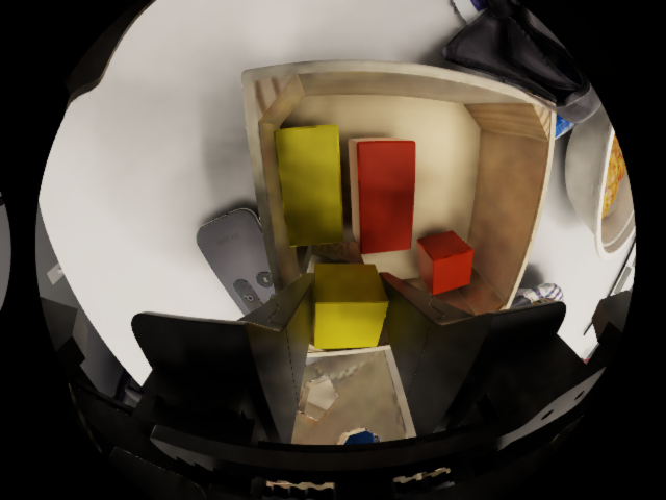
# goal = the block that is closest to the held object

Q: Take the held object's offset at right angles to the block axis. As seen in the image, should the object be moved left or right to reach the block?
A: Left

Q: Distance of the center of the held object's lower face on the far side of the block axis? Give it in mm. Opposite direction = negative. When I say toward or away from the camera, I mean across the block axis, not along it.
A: -3.8

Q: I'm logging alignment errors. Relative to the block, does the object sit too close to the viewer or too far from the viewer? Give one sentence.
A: It sits too close to the viewer.

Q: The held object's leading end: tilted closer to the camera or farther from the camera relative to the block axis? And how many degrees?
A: closer, 2 degrees

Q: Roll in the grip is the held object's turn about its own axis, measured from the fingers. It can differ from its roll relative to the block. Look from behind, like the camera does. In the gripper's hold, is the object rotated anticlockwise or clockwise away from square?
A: It's rotated clockwise by 3 degrees.

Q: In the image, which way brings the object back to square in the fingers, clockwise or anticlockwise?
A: anticlockwise

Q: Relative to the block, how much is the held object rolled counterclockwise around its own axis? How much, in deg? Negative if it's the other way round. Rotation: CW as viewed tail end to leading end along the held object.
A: 13

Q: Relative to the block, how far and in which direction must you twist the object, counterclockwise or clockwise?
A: Twist it 13° clockwise.

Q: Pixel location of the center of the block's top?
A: (331, 282)

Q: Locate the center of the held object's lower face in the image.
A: (342, 287)

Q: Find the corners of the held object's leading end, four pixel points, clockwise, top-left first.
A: (314, 263), (375, 263), (366, 307), (313, 308)

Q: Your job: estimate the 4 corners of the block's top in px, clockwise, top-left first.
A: (311, 253), (365, 265), (348, 305), (299, 297)

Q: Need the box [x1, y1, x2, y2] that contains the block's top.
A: [299, 253, 365, 305]

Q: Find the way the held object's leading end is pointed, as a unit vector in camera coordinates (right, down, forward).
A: [-0.08, -0.50, 0.86]

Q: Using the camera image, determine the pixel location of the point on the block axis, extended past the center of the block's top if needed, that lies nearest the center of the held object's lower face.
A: (333, 294)

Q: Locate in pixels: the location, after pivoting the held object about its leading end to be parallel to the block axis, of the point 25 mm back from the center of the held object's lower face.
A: (348, 323)

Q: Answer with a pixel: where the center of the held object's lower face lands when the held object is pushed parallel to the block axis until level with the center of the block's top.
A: (340, 275)
